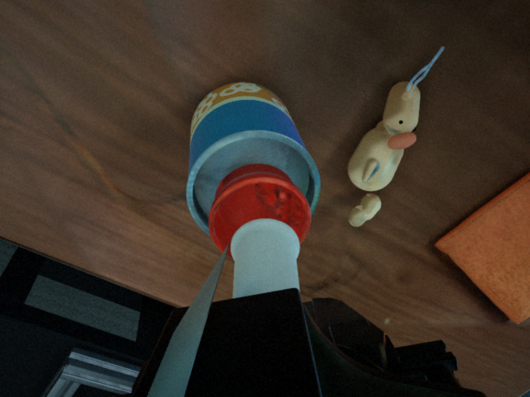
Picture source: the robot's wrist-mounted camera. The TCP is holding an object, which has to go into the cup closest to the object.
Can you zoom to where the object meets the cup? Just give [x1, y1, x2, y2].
[180, 150, 350, 320]
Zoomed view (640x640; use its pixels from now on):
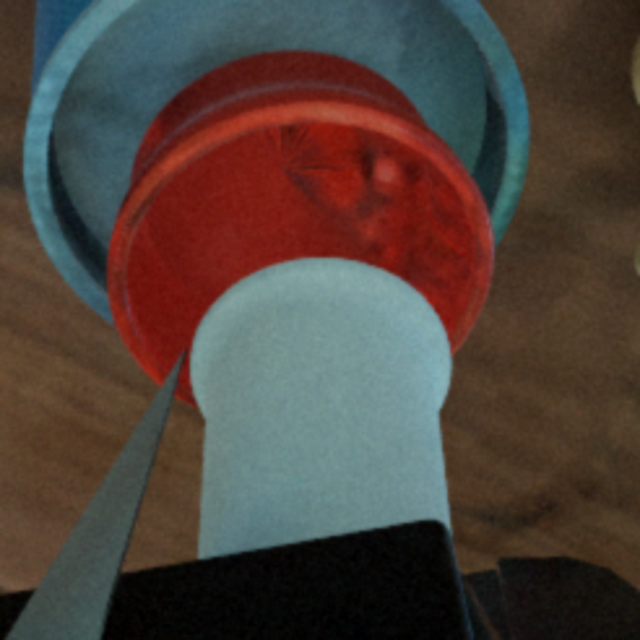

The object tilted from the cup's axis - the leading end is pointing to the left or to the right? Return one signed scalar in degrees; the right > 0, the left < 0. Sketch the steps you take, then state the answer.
Leading end at [320, 361]
20 mm back along its center line: [323, 482]
If it were straight, that would be at [344, 481]
The difference has a component of 21.2 px to the left
At about 9.76 px/mm, that's 21.2 / 9.76 = 2.2 mm
Its rear end leans asin(2.2 / 20) = 6° that way, so its leading end points to the right
So: 6

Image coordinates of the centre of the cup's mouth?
[304, 279]

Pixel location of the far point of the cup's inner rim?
[331, 413]

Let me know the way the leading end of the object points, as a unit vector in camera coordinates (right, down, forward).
[-0.02, -0.53, 0.85]

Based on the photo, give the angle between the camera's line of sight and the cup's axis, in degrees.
36°

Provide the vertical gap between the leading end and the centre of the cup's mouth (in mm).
16.3 mm

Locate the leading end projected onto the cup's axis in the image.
[320, 361]

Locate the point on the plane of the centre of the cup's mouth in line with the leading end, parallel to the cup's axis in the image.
[303, 279]

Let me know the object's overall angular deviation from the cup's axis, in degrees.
6°
